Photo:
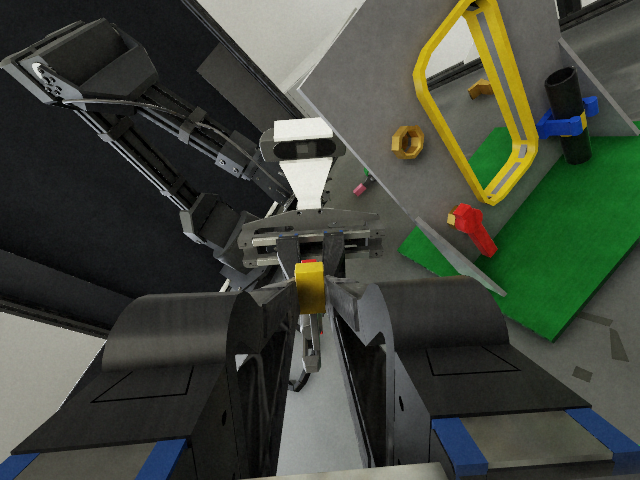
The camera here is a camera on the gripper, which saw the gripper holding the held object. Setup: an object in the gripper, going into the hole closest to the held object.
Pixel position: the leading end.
(316, 347)

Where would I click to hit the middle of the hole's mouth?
(310, 346)

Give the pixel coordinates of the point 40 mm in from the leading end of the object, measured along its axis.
(310, 282)

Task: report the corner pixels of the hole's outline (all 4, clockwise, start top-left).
(306, 338), (315, 337), (315, 354), (306, 355)

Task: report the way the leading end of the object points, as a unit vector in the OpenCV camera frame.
[0.06, 0.90, 0.43]

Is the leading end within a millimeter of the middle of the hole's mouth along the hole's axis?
Yes

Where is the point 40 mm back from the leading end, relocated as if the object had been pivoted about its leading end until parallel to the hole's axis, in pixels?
(309, 285)

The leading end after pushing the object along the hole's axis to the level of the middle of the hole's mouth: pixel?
(317, 348)

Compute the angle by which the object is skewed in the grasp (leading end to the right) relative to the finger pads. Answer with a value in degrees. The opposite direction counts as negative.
1

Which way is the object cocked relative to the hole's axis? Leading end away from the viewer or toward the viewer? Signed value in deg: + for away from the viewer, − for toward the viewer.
-3

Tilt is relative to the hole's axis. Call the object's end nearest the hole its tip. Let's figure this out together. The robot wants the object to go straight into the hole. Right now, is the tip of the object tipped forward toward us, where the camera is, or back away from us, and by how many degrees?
Forward toward us, 3 degrees.

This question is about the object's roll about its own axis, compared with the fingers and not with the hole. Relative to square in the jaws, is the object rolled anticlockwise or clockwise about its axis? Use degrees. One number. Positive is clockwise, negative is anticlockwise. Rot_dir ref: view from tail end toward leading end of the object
1

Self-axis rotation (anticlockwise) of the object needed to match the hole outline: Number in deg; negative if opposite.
0

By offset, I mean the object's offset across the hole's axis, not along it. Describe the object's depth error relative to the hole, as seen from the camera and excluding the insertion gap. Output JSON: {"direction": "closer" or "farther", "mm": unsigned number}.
{"direction": "closer", "mm": 2}

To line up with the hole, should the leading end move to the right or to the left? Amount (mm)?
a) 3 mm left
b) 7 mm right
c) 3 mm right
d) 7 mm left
a

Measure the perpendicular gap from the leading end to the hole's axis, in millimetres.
4 mm

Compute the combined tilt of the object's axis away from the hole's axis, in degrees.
3°
